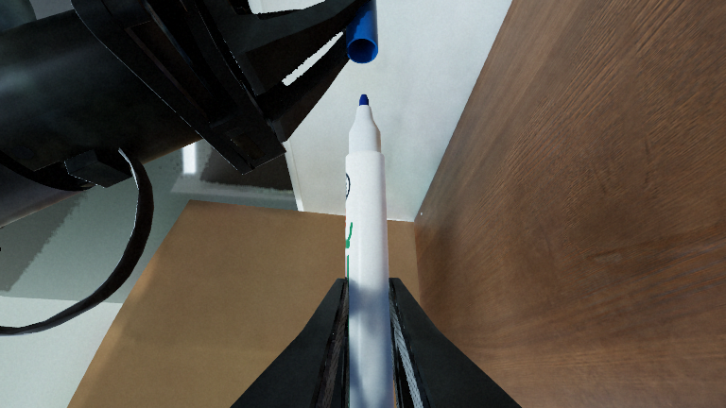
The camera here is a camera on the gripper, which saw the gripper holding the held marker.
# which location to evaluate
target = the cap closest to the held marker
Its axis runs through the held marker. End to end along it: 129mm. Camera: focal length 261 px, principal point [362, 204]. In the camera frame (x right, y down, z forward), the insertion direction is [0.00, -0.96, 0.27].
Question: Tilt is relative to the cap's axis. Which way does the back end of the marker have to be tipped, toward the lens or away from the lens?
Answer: Toward the lens

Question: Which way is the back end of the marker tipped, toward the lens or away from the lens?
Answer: Away from the lens

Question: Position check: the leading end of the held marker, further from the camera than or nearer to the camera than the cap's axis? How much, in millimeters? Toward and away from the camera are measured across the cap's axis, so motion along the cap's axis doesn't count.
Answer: Nearer, 7.4 mm

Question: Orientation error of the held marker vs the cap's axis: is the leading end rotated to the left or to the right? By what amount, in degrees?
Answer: Left, 1°
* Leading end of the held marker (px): [363, 94]
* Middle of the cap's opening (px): [362, 51]
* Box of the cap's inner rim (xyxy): [347, 38, 376, 62]
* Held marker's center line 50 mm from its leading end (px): [366, 213]
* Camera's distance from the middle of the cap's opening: 14.3 cm
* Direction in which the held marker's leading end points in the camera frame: [-0.02, -0.98, 0.18]
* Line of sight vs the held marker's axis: 57°
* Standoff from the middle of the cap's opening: 30.0 mm
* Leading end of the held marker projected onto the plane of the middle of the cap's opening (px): [363, 37]
